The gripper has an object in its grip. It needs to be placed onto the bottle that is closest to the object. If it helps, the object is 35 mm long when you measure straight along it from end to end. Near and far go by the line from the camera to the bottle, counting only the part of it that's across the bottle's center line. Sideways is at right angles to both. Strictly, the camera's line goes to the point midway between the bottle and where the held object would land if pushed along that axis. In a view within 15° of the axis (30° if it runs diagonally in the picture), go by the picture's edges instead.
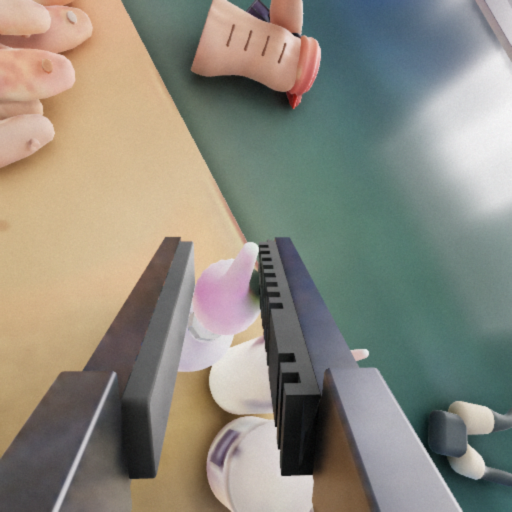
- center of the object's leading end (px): x=225, y=303
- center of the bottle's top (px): x=209, y=321
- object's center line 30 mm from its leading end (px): x=244, y=258
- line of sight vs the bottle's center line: 18 deg
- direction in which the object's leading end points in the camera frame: [-0.18, 0.38, 0.91]
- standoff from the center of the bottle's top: 42.8 mm
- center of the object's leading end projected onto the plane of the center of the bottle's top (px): x=185, y=323

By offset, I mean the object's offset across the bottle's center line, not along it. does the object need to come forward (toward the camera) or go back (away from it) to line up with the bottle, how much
back, 8.0 mm

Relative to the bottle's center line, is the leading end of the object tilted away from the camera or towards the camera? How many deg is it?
away, 8 deg

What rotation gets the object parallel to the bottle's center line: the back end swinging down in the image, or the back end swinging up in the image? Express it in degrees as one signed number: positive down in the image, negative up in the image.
11

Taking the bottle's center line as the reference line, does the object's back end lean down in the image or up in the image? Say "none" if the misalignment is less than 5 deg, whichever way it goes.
up
